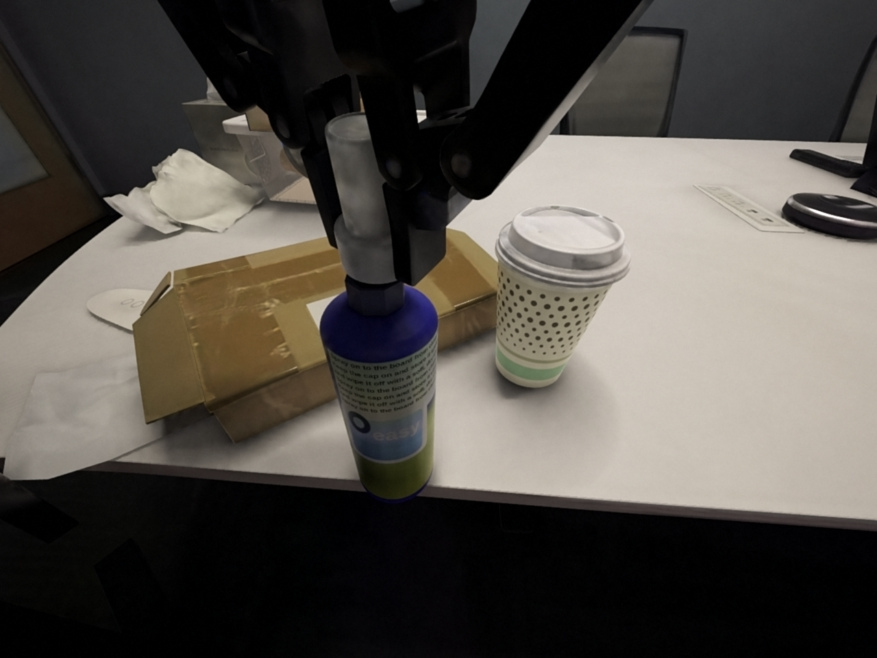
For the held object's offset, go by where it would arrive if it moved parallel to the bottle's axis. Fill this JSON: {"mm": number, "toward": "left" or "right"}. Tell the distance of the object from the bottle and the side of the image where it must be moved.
{"mm": 2.9, "toward": "left"}
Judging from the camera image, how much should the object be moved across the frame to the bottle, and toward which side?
2.9 mm toward the left
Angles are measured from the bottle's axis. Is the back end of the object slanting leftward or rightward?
It slants leftward.
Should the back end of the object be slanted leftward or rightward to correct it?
It should be slanted rightward.
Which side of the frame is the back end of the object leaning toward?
Left
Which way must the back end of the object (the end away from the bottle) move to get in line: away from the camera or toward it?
Away from the camera
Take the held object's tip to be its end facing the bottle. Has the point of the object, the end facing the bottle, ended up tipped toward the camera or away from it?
Away from it
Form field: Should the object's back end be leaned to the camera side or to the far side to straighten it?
The back end should be leaned 11.2° to the far side.
